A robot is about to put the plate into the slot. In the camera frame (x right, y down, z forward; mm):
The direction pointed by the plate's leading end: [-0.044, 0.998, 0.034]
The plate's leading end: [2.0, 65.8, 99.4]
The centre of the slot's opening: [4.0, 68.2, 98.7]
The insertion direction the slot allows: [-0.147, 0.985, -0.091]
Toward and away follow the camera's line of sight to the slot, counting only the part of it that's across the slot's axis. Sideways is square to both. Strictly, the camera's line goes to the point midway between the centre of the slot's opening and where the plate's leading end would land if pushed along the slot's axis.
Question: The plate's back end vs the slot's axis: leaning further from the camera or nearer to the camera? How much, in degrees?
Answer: nearer, 8°
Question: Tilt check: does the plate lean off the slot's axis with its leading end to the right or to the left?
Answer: right
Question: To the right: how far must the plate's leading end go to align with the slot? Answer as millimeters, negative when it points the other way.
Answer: 2
